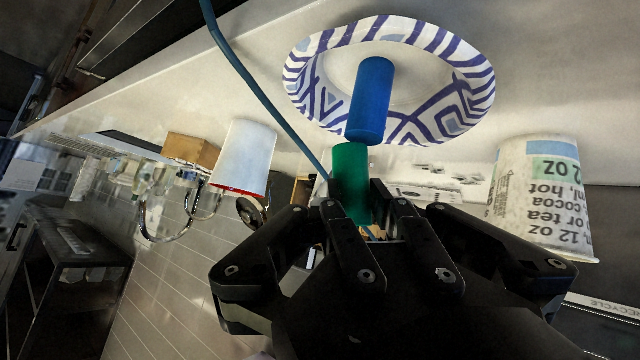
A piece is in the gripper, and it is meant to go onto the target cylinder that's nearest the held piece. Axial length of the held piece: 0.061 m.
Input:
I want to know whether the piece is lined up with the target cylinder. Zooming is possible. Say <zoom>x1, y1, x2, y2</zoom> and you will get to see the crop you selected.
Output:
<zoom>270, 120, 420, 270</zoom>
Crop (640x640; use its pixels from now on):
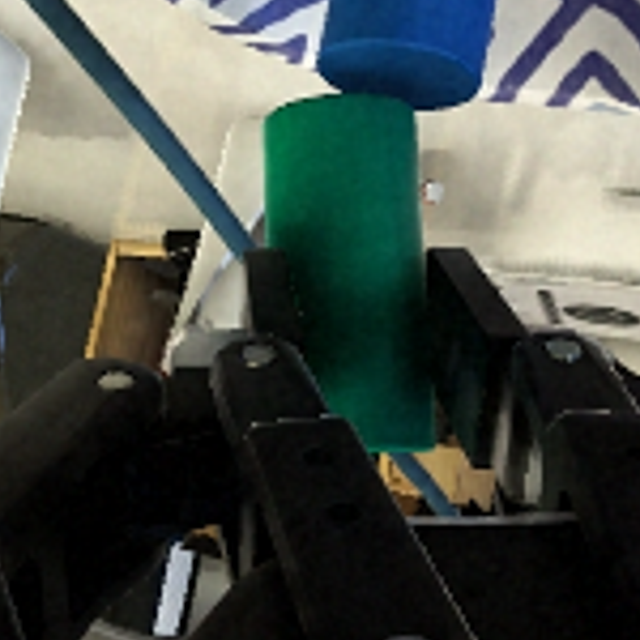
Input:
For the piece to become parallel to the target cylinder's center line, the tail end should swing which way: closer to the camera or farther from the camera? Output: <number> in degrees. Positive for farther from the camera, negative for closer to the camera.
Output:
0
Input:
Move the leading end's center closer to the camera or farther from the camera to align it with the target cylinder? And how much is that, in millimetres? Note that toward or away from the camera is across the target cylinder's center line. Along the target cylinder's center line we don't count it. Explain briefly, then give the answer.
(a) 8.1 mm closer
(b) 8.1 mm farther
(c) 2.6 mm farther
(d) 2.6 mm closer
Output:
Leading end at [337, 118], target cylinder at [396, 81]
Gap along the axis ≈ 5.9 mm
Pushed straight on, it lands at [344, 89]
Its miss has a component of 17.0 px farther from the camera
Scale that way ≈ 2.1 px/mm
Offset = 17.0 / 2.1 = 8.1 mm
Answer: a
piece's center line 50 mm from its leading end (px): [350, 390]
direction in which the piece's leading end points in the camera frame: [-0.02, -0.98, 0.21]
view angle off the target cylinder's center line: 68°
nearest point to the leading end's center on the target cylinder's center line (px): [390, 112]
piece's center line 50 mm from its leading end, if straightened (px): [283, 384]
